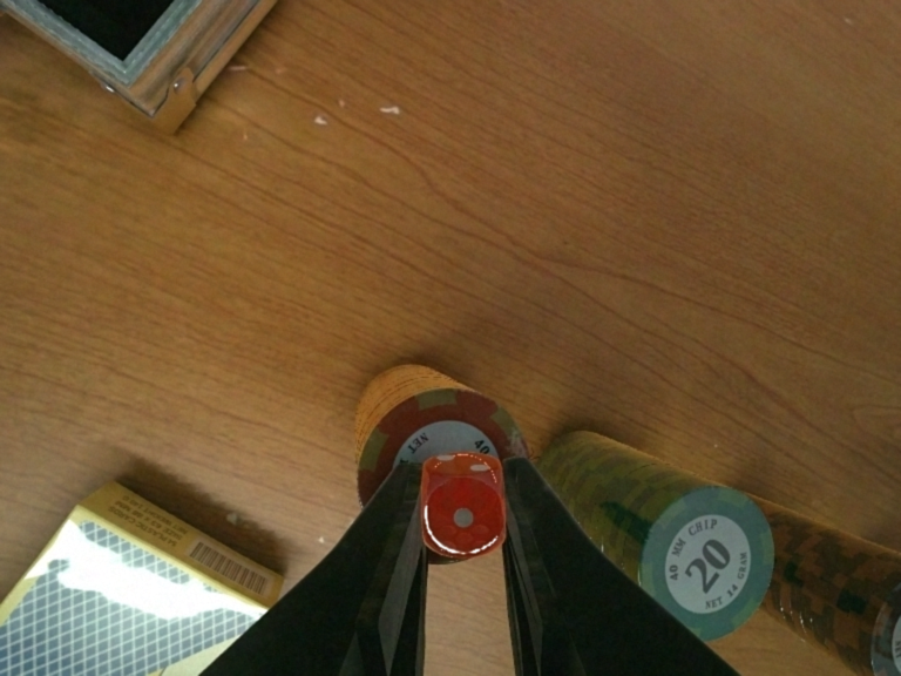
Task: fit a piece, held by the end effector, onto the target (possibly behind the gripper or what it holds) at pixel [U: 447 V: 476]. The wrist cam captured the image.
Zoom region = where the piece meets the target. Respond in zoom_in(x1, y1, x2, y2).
zoom_in(240, 250, 640, 650)
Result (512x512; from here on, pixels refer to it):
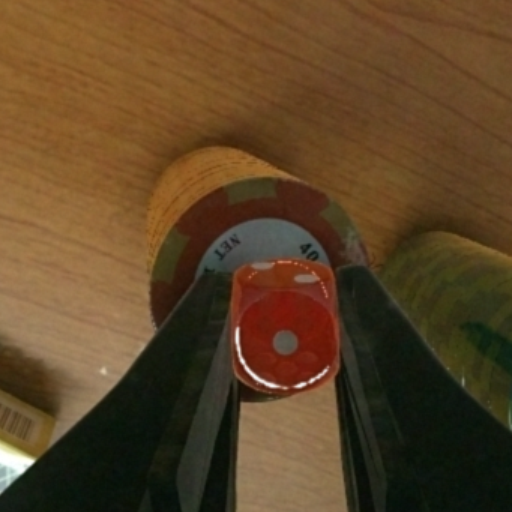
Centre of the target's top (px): x=264, y=289
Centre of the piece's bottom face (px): x=284, y=302
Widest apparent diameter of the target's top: 232 px
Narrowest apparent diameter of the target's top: 216 px
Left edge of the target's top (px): x=148, y=297
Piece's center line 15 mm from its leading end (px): x=285, y=340
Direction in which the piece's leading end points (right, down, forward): [0.02, -0.05, 1.00]
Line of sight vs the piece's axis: 21 degrees
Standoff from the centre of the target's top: 0.2 cm
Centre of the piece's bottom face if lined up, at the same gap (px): x=267, y=293
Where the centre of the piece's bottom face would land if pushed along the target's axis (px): x=281, y=298
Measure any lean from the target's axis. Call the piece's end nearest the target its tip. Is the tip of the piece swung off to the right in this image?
Yes.
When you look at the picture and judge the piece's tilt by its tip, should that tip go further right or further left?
The tip should go further left.
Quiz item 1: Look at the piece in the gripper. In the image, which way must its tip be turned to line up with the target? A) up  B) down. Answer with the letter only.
B
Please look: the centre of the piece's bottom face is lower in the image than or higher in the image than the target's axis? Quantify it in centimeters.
Lower, 0.2 cm
